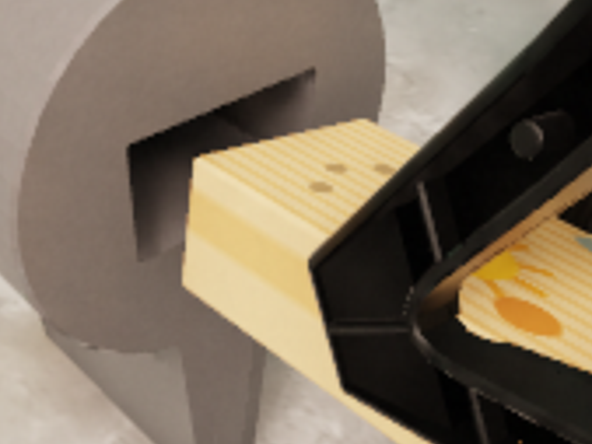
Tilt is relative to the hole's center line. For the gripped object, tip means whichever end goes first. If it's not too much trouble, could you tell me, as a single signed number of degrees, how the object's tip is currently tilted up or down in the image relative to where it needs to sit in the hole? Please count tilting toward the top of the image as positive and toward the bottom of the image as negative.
-4°

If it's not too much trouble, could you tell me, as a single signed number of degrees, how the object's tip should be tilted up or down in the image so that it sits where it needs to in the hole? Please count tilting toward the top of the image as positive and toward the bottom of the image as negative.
+4°

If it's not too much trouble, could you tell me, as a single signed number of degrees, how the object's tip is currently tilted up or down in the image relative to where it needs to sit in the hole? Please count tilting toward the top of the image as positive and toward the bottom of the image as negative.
-4°

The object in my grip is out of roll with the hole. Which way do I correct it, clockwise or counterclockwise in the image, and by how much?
Counterclockwise, by 12°.

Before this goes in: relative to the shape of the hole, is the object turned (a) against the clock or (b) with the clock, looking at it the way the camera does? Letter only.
b

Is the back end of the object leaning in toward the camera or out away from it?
toward

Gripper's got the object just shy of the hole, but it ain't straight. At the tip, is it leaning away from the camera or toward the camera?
Away
